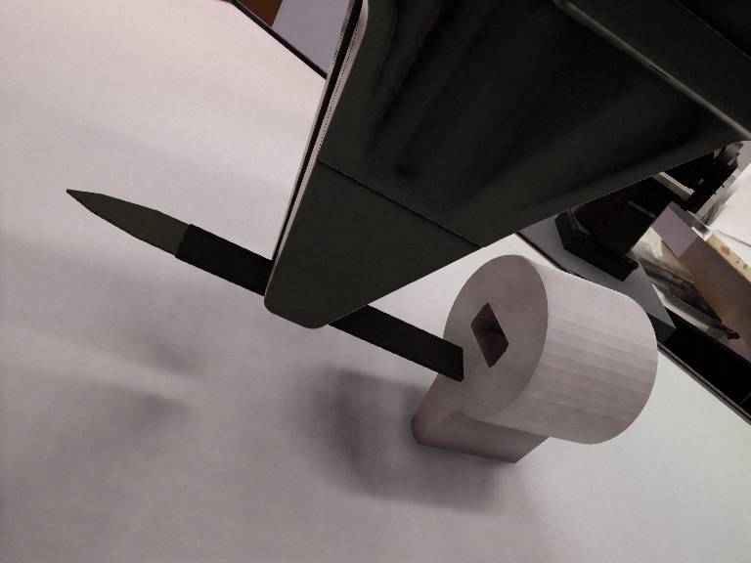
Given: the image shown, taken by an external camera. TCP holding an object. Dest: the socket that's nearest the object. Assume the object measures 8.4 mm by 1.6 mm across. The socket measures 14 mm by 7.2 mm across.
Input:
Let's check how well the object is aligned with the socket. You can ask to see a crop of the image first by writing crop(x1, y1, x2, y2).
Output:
crop(330, 260, 560, 490)
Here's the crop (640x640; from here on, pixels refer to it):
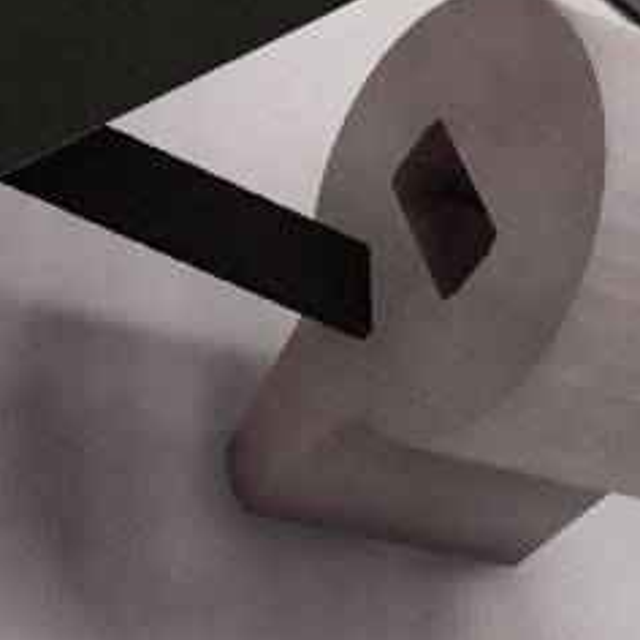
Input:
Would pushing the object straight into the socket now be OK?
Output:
Not yet. Tilt the object's rear end 8° toward the bottom of the picture and 6° nearer to the camera, pivoting on its leading end. Twist it 12° anticlockwise, as seen from its rear end. Shift the object 8 mm toward the top of the picture. Then slide it straight in.
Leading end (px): (367, 293)
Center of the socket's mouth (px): (441, 207)
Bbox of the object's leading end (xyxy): [359, 243, 375, 344]
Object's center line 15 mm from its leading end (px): (194, 215)
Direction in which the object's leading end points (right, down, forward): [0.86, 0.41, 0.30]
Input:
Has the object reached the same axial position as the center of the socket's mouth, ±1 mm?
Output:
No
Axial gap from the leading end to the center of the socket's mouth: 5 mm
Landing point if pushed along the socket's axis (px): (420, 307)
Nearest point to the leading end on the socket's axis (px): (389, 191)
